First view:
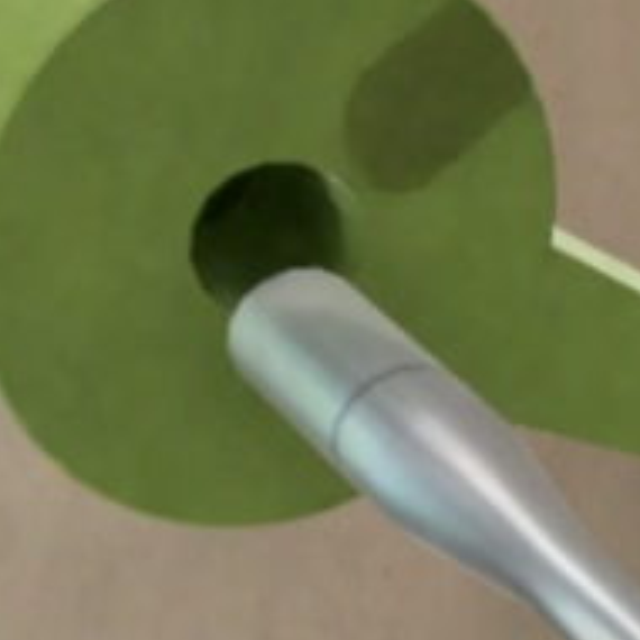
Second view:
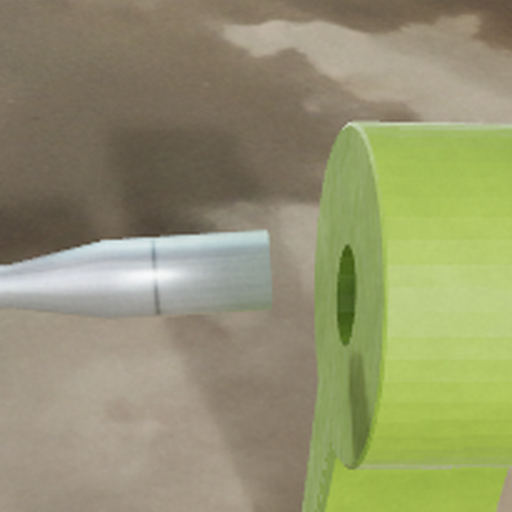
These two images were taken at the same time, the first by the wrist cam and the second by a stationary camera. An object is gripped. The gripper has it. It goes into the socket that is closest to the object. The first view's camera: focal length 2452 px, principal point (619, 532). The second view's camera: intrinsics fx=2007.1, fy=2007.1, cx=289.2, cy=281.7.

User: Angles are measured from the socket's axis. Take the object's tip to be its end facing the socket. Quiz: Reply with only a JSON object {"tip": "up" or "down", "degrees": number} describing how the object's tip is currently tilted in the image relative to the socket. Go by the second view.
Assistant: {"tip": "up", "degrees": 5}
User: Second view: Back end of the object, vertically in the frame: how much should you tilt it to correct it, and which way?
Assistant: 5°, up
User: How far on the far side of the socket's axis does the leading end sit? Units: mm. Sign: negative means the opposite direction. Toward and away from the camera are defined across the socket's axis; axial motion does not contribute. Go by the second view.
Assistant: 3
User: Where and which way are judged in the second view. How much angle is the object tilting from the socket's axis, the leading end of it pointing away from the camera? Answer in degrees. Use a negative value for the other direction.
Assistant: -9
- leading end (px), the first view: (295, 329)
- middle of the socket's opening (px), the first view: (280, 243)
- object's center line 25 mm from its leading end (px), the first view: (431, 452)
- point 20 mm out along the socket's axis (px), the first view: (360, 309)
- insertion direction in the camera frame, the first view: [-0.49, -0.41, 0.77]
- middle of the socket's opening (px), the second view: (346, 295)
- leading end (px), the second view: (270, 269)
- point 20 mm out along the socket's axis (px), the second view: (238, 295)
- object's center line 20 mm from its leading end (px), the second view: (162, 279)
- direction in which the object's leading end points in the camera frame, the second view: [1.00, -0.09, 0.02]
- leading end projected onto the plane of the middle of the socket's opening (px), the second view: (343, 270)
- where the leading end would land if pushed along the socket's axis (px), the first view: (243, 283)
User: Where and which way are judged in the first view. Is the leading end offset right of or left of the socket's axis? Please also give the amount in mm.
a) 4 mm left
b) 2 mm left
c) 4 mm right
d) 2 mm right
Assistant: a
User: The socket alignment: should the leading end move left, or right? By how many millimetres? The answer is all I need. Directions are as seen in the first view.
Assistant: 4 mm right
